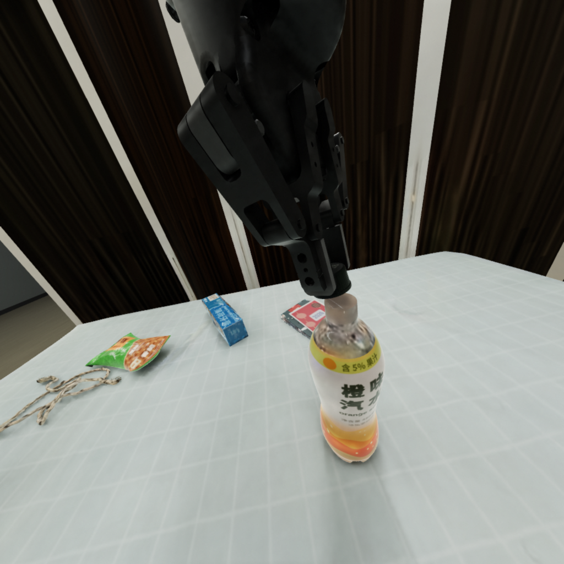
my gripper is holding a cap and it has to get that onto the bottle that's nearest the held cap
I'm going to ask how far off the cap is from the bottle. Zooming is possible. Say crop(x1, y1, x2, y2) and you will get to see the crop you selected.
crop(290, 260, 390, 360)
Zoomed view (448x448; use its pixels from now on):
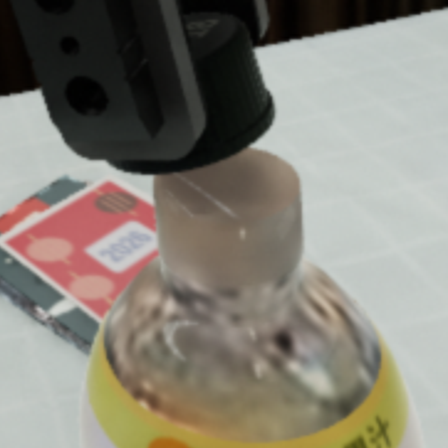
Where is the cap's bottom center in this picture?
(185, 129)
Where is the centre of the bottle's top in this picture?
(224, 181)
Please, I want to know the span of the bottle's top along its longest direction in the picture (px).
148 px
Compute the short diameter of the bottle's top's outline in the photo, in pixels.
78 px
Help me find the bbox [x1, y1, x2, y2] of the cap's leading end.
[101, 89, 276, 176]
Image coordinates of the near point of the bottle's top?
(228, 223)
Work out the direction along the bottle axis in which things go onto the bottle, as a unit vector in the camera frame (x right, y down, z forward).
[0.19, 0.88, 0.43]
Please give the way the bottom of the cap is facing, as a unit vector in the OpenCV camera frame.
[0.36, 0.88, 0.31]
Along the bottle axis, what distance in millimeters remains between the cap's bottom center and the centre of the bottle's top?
10 mm
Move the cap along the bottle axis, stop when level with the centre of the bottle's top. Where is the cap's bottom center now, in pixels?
(189, 177)
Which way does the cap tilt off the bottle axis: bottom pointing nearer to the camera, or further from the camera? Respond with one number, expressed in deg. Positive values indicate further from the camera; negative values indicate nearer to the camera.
-4
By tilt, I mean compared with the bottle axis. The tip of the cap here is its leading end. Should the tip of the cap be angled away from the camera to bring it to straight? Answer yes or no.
yes
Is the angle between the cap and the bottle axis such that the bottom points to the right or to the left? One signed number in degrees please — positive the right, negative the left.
11
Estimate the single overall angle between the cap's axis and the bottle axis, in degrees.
12°
